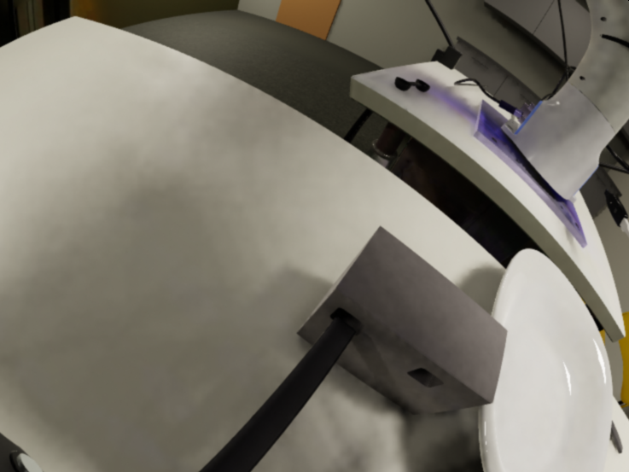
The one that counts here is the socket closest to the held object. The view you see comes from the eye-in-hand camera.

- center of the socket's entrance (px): [348, 322]
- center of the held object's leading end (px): [344, 326]
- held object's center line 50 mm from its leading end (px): [247, 446]
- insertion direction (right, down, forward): [0.54, -0.59, 0.60]
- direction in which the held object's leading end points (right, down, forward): [0.58, -0.58, 0.57]
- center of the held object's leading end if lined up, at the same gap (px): [343, 329]
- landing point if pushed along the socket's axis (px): [348, 319]
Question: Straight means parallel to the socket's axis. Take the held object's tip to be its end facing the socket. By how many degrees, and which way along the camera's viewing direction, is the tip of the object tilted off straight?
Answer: 2° toward the camera
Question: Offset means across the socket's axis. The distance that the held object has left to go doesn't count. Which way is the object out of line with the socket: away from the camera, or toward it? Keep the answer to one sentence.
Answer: It is out of line toward the camera.
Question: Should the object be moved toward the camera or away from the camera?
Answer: away from the camera
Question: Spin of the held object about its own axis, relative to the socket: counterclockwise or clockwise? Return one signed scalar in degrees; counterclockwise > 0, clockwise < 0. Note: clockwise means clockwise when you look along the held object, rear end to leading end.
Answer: 6
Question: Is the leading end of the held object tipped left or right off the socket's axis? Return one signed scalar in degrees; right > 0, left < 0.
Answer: 2
